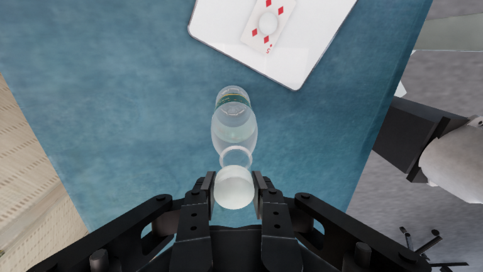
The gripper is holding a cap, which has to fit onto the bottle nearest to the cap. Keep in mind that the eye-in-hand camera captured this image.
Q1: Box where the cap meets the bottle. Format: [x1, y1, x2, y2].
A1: [180, 130, 280, 230]
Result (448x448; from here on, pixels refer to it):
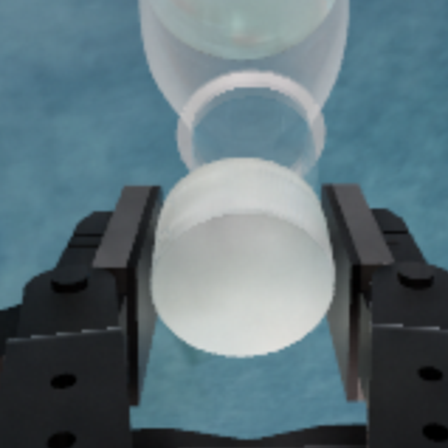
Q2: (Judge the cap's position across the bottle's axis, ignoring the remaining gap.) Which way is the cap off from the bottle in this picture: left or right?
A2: left
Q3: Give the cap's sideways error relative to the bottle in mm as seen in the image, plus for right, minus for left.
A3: -3 mm
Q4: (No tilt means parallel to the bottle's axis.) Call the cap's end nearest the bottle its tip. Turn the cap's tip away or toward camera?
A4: toward
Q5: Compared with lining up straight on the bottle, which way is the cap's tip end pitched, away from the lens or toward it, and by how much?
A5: Away from the lens, 3°
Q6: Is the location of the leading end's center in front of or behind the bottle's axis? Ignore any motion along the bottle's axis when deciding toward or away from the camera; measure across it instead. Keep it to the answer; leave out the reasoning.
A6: Behind
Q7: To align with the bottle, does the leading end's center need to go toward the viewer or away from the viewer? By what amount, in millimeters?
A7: Toward, 4 mm
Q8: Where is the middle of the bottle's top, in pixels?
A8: (253, 187)
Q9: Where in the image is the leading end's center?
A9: (241, 226)
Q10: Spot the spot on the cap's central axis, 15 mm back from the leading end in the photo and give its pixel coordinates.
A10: (243, 282)
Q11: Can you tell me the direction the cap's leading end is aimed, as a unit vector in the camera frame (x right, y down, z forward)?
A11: [-0.06, -0.40, 0.91]
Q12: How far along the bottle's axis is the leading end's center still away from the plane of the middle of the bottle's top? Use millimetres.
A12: 7 mm
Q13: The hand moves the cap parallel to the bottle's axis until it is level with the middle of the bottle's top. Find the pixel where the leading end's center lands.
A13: (241, 203)
